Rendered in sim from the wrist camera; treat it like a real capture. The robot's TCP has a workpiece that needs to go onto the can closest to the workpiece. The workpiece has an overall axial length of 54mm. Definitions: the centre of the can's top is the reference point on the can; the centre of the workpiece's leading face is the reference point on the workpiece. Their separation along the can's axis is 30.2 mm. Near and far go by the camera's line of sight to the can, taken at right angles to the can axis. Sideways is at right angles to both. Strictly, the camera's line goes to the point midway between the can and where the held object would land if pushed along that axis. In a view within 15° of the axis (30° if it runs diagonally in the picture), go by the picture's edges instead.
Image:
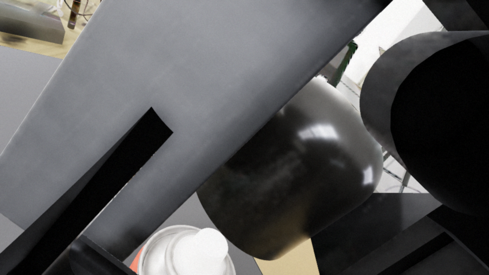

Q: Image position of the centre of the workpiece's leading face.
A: (244,196)
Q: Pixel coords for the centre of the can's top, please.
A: (213,242)
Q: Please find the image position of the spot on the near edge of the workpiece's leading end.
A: (218,231)
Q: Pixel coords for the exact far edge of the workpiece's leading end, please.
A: (261,174)
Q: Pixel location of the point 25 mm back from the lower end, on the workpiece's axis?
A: (290,159)
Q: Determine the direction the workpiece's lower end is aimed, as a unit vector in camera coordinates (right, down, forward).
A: [-0.67, 0.63, 0.38]
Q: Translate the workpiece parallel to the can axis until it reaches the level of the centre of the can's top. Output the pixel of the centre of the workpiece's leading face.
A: (210,239)
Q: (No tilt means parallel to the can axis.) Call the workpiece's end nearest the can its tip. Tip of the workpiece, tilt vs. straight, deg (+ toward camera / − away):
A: 6°
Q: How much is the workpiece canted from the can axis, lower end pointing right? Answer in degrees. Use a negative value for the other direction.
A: -11
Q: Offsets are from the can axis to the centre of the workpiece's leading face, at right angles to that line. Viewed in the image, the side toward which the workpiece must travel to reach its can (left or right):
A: Right
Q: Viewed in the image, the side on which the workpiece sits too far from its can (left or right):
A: Left
